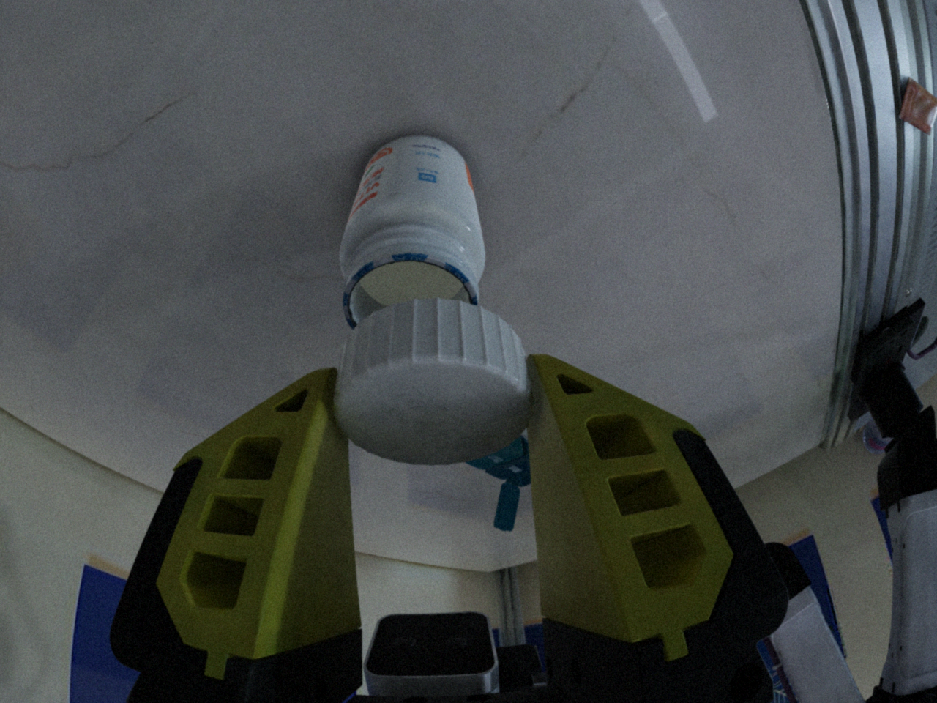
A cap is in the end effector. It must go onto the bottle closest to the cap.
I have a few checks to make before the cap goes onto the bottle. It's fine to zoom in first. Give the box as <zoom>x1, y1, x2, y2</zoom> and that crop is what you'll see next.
<zoom>290, 230, 580, 520</zoom>
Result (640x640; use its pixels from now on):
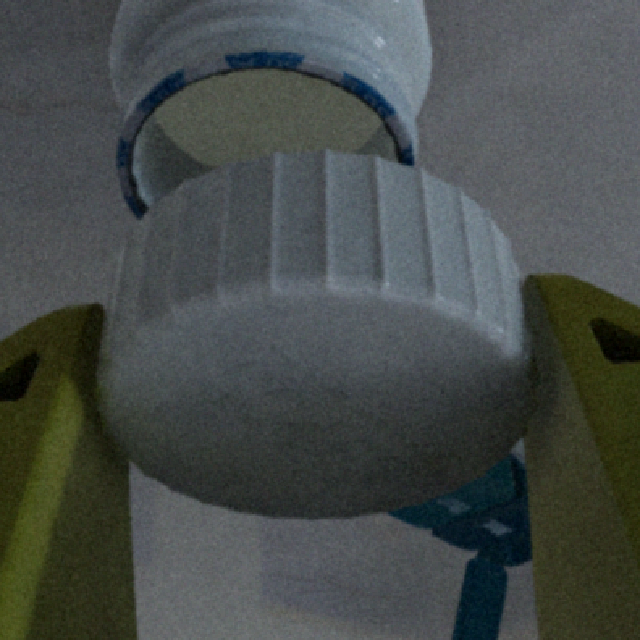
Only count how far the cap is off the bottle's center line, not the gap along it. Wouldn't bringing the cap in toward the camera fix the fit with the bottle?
No
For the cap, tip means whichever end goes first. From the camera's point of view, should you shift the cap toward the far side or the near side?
The far side
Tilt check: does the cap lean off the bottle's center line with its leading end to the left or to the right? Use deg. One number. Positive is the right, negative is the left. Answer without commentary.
+1
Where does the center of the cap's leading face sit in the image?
[315, 302]
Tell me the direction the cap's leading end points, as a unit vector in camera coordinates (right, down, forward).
[-0.07, -0.75, 0.66]
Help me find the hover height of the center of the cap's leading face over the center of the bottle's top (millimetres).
19
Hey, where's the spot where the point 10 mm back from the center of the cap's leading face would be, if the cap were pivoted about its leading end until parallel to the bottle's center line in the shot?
[317, 383]
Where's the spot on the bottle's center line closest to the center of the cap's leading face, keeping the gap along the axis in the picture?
[260, 306]
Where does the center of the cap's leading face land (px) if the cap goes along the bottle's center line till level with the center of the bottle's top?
[312, 174]
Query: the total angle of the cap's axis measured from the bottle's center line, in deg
1
